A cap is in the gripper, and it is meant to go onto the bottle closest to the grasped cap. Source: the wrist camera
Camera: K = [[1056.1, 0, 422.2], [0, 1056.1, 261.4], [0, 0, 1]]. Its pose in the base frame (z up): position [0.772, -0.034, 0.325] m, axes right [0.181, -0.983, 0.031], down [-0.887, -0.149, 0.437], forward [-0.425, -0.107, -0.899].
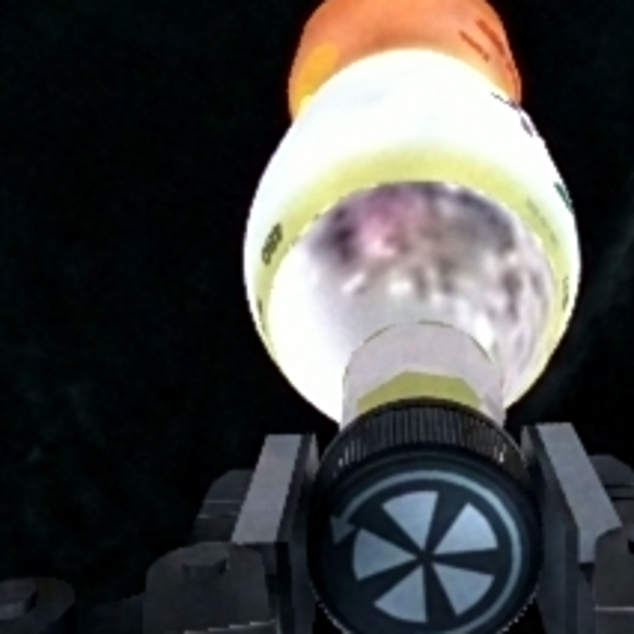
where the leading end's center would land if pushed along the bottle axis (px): (420, 450)
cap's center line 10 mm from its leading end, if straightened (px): (424, 546)

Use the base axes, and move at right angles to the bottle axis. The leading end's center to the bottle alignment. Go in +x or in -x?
+x
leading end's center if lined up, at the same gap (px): (424, 480)
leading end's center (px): (422, 499)

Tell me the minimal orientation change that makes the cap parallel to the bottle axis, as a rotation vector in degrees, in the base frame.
[2, -11, 0]

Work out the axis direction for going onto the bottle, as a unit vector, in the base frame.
[0.00, 0.00, -1.00]

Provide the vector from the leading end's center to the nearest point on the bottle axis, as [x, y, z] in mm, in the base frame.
[3.3, 0.3, 0.0]

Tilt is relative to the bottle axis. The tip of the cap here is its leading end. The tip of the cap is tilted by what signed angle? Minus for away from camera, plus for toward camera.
-12°

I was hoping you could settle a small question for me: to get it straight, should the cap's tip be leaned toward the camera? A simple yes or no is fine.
Yes
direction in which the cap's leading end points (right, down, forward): [-0.02, -0.25, 0.97]
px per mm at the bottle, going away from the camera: 5.4
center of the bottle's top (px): (421, 433)

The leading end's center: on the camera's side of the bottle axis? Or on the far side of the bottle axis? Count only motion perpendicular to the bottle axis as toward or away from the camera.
far side
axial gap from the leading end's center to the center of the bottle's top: 12 mm
